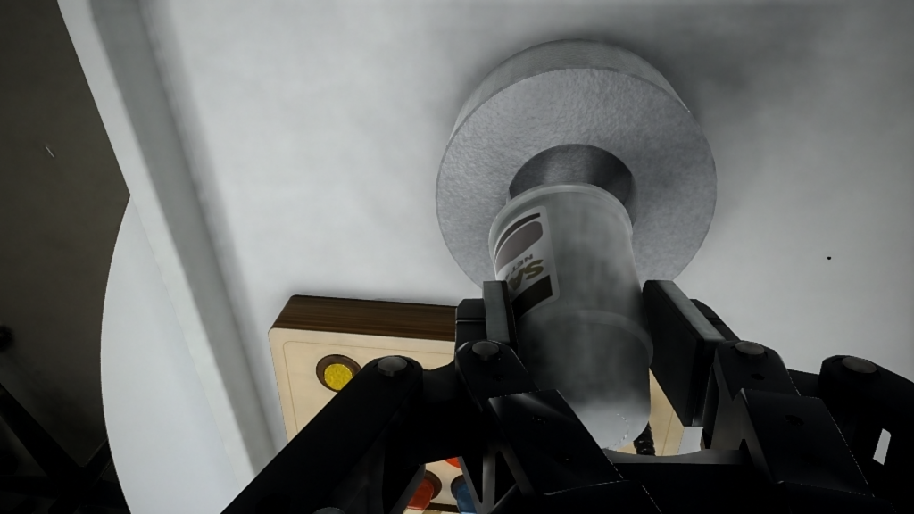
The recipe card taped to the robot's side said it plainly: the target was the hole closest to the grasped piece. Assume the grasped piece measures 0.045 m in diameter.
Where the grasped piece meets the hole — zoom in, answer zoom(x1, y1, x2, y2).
zoom(310, 54, 770, 514)
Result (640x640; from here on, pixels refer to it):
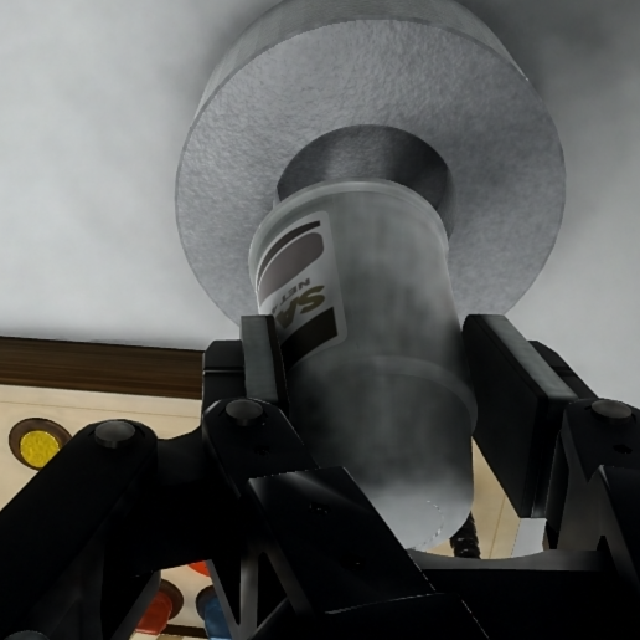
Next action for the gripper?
Tilt the grasped piece's back end 4.3° left and 12.1° closer to the camera, pivoting on its leading end. Shift the grasped piece 5.0 mm right and 1.7 mm farther from the camera. Then guide it straight in.
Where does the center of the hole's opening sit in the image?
(363, 211)
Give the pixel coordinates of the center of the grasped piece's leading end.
(346, 257)
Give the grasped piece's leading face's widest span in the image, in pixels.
199
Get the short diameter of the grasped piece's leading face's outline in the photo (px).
150
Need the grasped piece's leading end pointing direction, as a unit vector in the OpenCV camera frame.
[0.01, -0.66, 0.75]
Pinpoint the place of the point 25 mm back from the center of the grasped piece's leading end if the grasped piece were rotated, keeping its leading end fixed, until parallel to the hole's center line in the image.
(349, 314)
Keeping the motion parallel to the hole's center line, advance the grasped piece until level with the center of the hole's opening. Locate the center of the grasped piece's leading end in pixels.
(343, 207)
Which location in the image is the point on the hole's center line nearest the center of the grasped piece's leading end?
(369, 261)
